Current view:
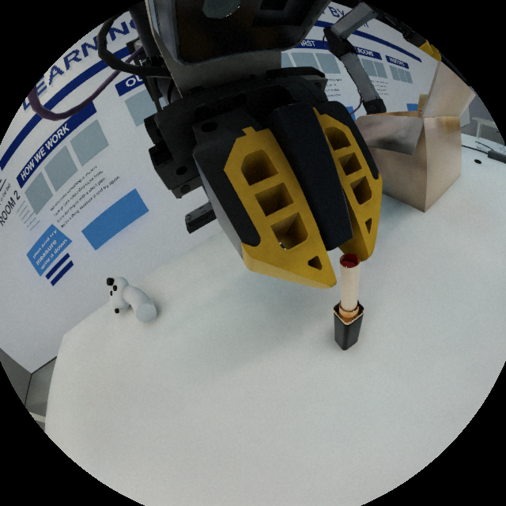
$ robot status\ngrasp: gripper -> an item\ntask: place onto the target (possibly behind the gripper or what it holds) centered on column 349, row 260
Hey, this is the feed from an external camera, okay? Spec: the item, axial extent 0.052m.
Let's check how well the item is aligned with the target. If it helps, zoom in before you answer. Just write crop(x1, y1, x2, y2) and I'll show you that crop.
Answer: crop(240, 120, 400, 280)
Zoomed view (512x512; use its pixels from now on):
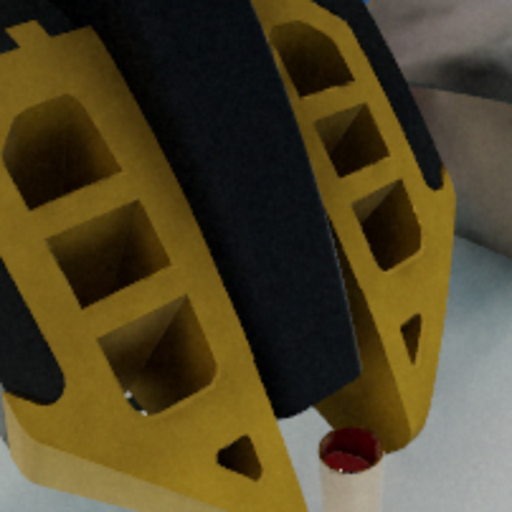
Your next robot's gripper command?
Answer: Tilt the item's tail end 6 deg right and 9 deg toward the camera, pivoting on its bottom. Shift the item 7.1 mm right and 3.2 mm toward the camera. Then slide it straight on.
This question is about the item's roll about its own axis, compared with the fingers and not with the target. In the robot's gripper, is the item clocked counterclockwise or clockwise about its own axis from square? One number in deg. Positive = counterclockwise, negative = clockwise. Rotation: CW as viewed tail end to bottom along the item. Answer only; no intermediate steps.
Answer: -3
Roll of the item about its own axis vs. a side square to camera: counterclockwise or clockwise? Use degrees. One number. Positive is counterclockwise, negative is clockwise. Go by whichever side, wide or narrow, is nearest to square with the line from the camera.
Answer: 31
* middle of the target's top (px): x=351, y=448
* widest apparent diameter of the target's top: 67 px
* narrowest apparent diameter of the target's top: 48 px
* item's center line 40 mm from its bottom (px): x=188, y=66
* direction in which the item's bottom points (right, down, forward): [0.40, 0.82, 0.40]
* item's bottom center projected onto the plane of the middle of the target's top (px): x=298, y=435
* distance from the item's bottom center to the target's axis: 7.8 mm
